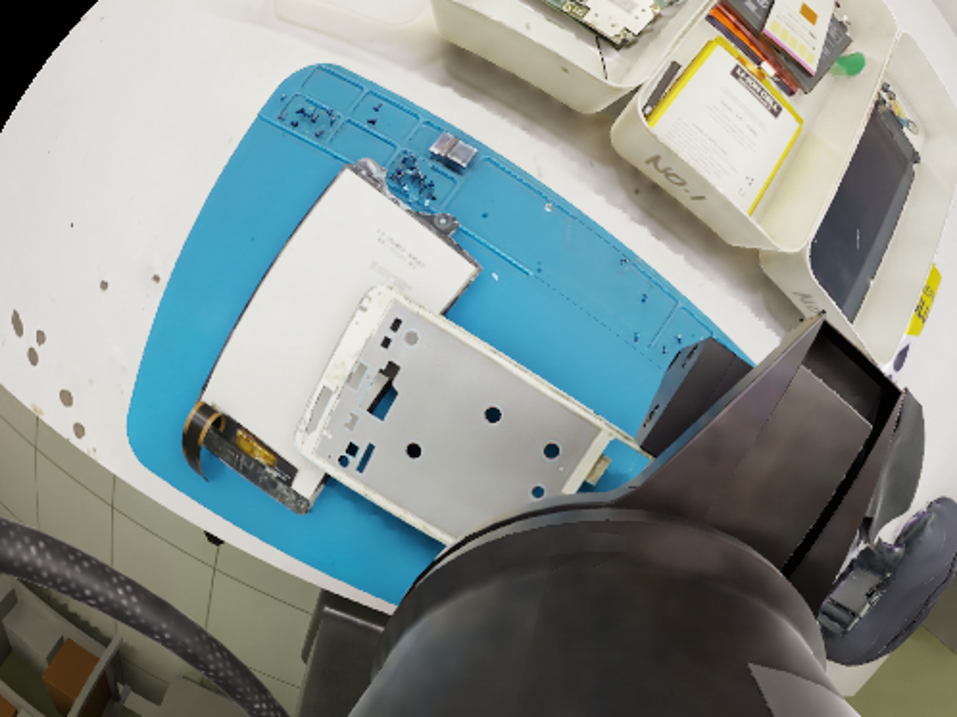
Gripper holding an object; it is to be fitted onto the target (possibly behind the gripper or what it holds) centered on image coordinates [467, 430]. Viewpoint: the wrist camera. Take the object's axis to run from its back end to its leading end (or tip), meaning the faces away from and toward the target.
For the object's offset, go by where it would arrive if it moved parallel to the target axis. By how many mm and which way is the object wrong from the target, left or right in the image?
7.1 mm right
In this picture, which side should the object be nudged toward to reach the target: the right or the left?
It should be nudged toward the left.
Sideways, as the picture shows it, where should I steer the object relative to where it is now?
Further left
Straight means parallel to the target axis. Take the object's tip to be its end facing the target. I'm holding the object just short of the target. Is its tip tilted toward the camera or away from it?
Away from the camera.
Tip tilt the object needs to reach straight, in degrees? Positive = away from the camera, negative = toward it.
-8°
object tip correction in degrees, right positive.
-6
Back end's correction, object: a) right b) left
a
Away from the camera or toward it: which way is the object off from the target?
away
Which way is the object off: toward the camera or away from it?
Away from the camera, 7.7 mm.
